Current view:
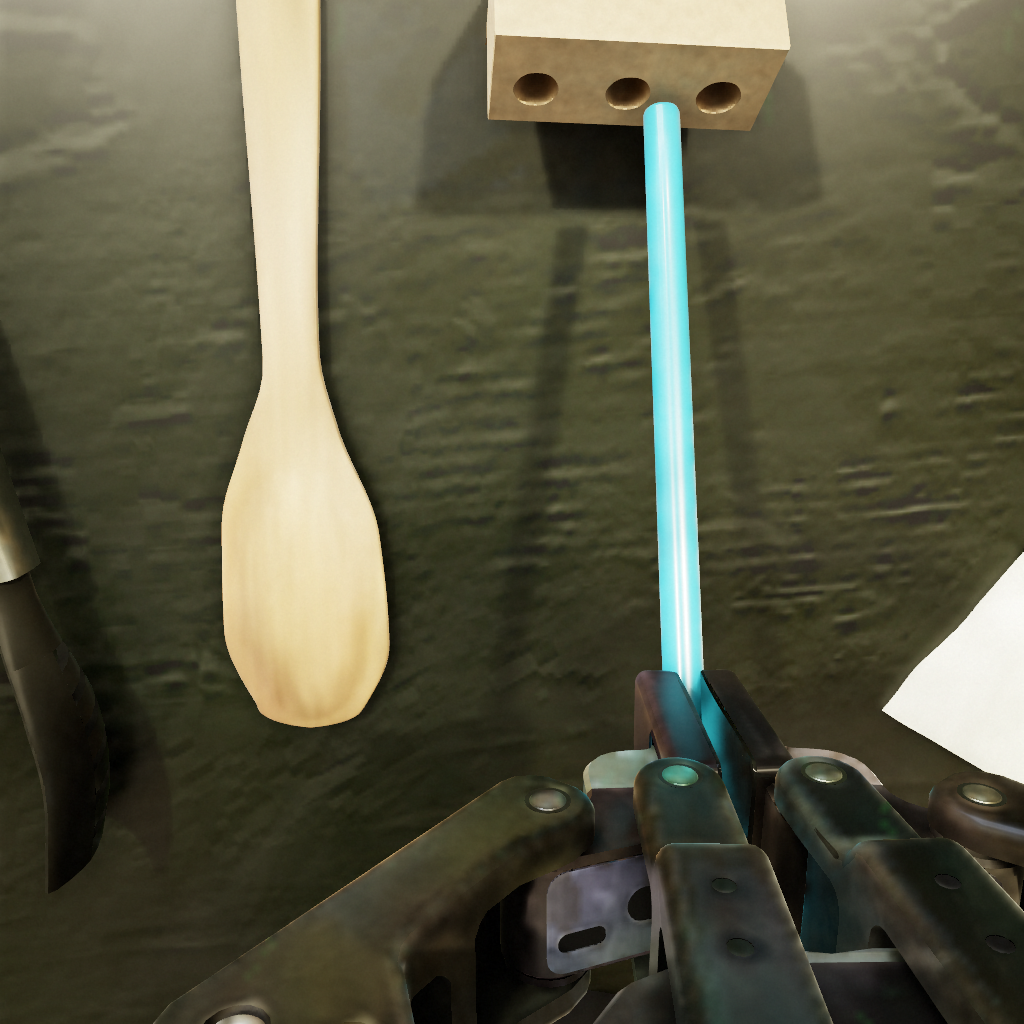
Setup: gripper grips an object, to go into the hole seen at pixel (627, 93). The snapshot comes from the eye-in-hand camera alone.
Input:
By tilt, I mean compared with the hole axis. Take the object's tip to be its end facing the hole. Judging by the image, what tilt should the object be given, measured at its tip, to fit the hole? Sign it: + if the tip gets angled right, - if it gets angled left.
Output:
-2°

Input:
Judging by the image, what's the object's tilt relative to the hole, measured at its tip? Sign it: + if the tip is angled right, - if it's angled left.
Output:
2°

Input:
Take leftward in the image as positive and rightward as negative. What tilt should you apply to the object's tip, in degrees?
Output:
2°

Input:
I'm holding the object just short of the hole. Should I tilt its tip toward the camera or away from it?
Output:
Away from the camera.

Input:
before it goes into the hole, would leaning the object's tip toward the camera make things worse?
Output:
yes

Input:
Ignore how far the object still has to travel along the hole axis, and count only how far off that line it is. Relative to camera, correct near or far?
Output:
Near

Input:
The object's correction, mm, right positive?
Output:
-6.4 mm
